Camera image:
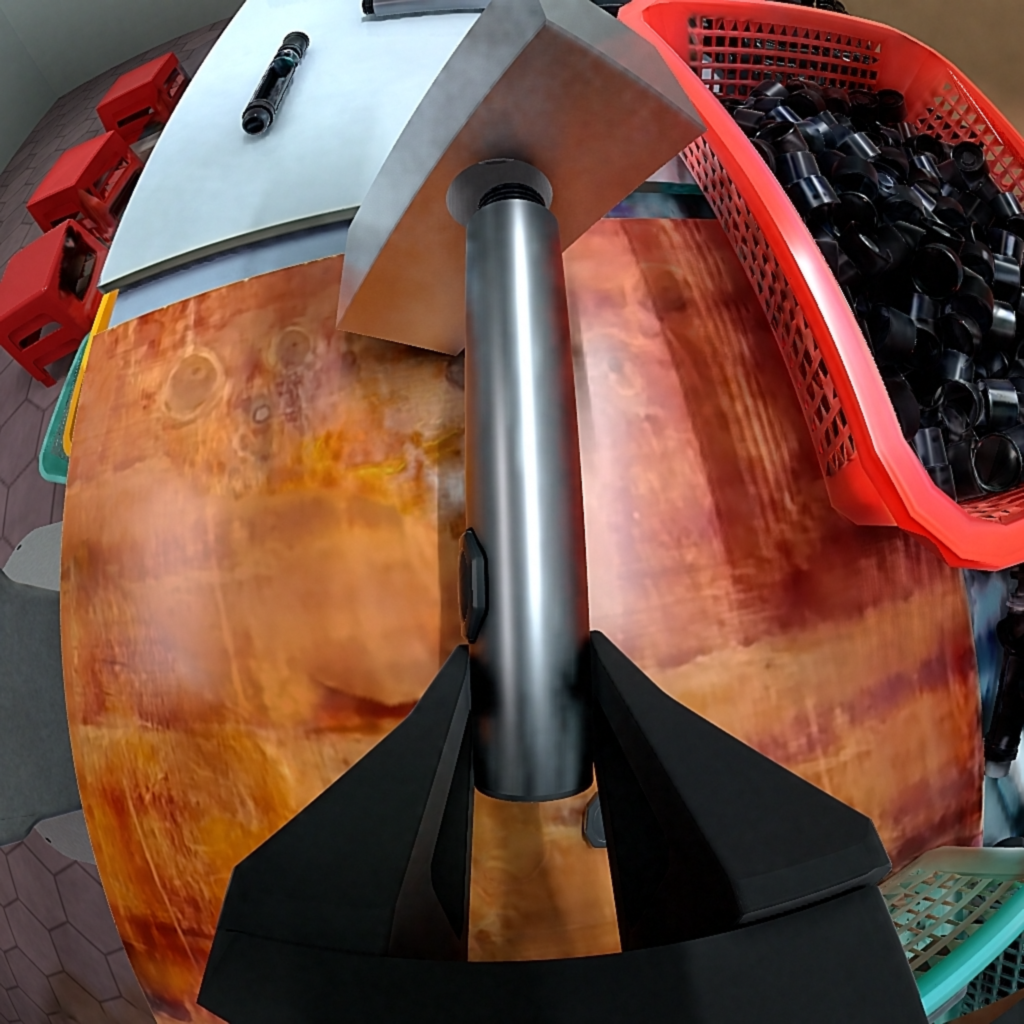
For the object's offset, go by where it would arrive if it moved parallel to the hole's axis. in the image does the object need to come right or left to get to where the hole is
left
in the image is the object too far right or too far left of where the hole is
too far right
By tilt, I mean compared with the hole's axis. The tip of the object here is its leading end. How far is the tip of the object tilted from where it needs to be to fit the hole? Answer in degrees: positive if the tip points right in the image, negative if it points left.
+3°
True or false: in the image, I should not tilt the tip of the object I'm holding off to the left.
False
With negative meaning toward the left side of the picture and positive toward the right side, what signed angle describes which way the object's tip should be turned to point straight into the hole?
-3°
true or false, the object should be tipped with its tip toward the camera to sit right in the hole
false
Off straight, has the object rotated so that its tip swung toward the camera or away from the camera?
Toward the camera
